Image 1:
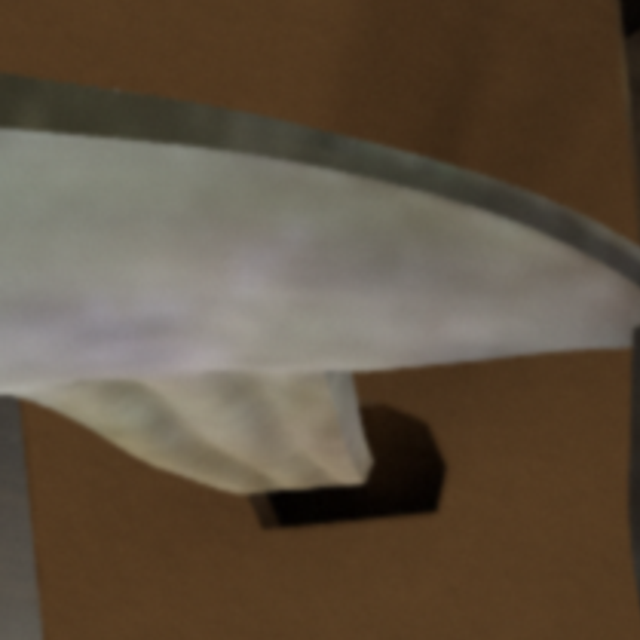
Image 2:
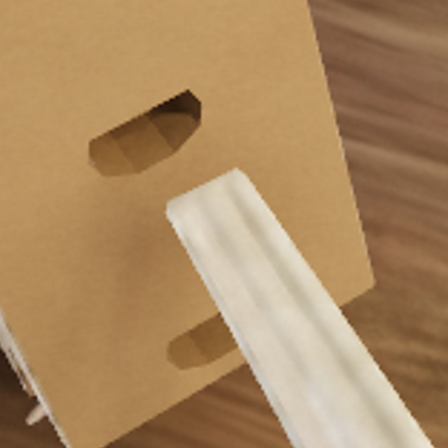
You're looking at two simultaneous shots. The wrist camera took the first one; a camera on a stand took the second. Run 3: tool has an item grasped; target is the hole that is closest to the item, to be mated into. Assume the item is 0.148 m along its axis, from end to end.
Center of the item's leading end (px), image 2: (205, 193)
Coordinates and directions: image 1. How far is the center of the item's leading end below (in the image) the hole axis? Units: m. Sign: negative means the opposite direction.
0.000
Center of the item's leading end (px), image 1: (301, 465)
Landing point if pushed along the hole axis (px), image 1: (321, 468)
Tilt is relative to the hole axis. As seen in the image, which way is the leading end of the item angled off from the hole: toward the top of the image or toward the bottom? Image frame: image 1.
bottom
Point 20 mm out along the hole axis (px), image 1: (312, 456)
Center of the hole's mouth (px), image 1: (343, 461)
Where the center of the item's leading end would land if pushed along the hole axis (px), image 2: (159, 131)
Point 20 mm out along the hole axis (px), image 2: (223, 244)
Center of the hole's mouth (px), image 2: (148, 139)
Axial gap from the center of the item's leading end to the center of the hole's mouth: 0.012 m
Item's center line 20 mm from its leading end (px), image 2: (279, 313)
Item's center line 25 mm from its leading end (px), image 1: (274, 446)
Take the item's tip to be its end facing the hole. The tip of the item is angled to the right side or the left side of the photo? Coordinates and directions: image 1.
It is angled to the left side.
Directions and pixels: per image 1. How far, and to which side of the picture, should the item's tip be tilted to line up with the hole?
3.0° to the right
